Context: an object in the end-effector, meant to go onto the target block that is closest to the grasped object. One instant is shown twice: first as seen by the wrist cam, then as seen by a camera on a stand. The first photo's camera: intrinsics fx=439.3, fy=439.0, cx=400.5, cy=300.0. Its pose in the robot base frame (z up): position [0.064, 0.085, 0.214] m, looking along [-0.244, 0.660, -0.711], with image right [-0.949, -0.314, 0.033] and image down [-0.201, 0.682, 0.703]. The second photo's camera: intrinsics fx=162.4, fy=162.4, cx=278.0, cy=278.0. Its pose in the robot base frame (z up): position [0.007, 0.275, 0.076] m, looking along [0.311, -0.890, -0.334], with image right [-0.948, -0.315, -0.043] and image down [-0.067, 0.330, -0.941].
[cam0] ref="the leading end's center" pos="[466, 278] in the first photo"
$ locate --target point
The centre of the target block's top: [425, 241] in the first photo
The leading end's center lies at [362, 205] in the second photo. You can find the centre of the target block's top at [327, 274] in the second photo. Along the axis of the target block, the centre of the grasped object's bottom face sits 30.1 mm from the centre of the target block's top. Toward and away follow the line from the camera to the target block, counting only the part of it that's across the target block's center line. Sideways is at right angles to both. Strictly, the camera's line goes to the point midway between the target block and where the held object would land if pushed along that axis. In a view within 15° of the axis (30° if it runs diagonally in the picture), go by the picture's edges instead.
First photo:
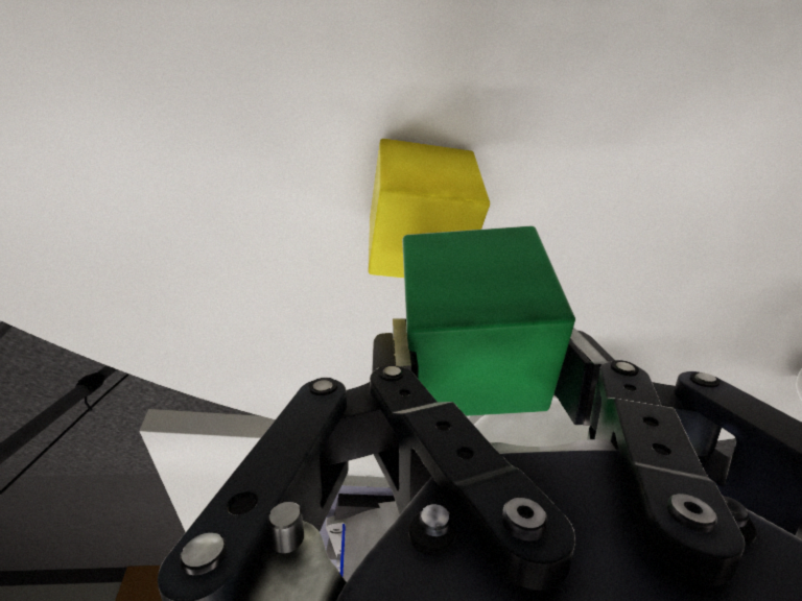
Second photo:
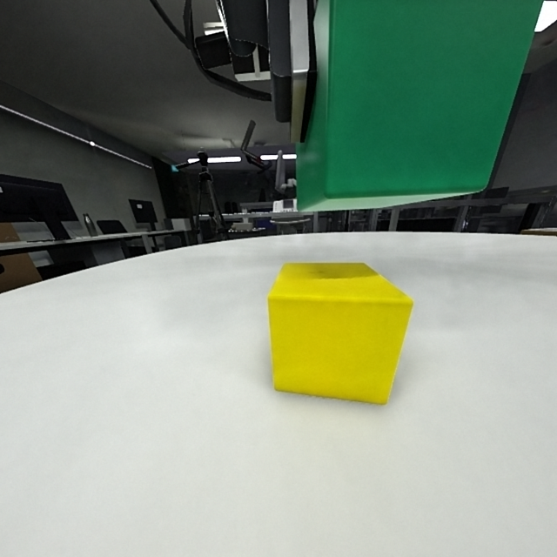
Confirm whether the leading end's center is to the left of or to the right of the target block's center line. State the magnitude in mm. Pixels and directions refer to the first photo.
14.9 mm right
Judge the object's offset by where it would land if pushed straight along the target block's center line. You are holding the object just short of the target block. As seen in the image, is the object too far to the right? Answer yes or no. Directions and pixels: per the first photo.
Yes
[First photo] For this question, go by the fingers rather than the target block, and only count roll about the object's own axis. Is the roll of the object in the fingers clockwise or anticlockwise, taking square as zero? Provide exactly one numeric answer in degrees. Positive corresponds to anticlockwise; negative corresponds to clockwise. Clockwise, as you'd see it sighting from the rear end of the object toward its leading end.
5.1
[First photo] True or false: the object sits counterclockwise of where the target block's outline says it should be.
True.
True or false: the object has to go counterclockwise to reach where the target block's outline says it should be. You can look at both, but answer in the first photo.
False.
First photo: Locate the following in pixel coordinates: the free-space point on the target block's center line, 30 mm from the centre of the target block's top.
[430, 285]
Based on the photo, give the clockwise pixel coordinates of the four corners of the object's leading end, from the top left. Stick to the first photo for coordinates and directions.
[402, 233], [535, 223], [520, 316], [409, 323]
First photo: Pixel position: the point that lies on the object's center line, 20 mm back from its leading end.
[473, 312]
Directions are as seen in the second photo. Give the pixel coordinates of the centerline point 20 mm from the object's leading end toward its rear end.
[367, 150]
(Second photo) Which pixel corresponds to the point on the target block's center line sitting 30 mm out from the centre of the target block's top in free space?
[331, 206]
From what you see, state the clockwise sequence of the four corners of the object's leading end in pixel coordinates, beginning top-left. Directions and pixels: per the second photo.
[296, 212], [325, 198], [489, 191], [380, 208]
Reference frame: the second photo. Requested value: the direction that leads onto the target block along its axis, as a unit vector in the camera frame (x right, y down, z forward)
[0.04, 0.94, 0.33]
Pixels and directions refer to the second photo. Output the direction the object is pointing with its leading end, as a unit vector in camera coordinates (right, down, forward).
[0.05, 0.95, 0.31]
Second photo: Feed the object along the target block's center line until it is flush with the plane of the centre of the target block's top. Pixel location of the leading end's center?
[354, 271]
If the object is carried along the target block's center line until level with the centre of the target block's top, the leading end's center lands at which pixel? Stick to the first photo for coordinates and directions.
[457, 234]
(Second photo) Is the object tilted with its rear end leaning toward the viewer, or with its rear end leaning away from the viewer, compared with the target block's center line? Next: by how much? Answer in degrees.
1.1 deg away
